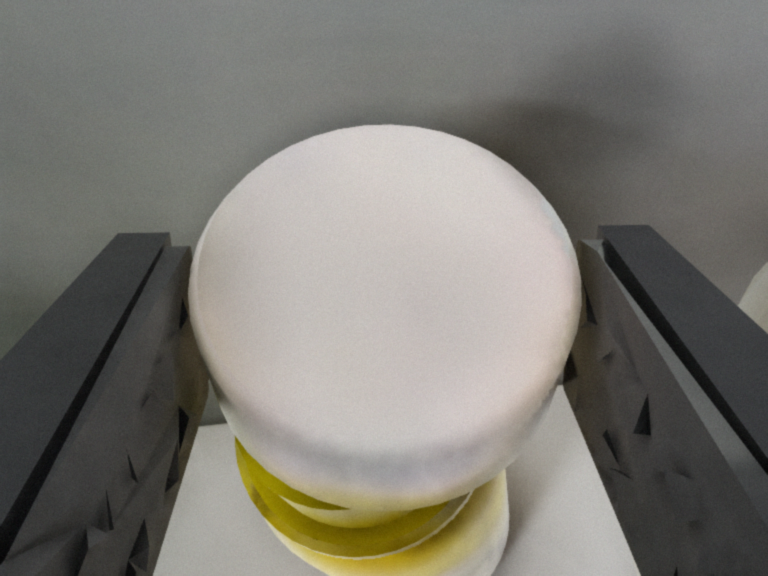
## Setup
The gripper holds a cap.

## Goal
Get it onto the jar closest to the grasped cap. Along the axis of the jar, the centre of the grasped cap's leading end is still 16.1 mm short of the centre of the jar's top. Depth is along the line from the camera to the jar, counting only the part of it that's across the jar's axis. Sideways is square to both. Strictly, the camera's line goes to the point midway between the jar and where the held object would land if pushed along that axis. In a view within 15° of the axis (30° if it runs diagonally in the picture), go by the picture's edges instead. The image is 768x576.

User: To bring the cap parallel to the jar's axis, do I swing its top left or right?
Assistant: left
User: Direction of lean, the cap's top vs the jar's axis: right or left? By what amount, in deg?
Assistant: 10° right
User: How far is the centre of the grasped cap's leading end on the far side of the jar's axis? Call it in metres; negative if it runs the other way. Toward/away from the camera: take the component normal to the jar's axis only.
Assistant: -0.0046
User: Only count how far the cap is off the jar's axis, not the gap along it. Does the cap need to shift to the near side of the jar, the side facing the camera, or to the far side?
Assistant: far
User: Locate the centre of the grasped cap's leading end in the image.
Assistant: (384, 346)
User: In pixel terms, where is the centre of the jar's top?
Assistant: (341, 392)
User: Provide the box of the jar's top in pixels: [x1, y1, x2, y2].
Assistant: [231, 290, 456, 509]
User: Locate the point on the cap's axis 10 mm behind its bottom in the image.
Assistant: (384, 289)
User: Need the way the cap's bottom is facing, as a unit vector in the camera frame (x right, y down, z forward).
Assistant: [0.00, 0.53, 0.85]
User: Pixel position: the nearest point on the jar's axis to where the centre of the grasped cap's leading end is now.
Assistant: (306, 336)
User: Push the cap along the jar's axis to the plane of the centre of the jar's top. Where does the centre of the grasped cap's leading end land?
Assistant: (407, 402)
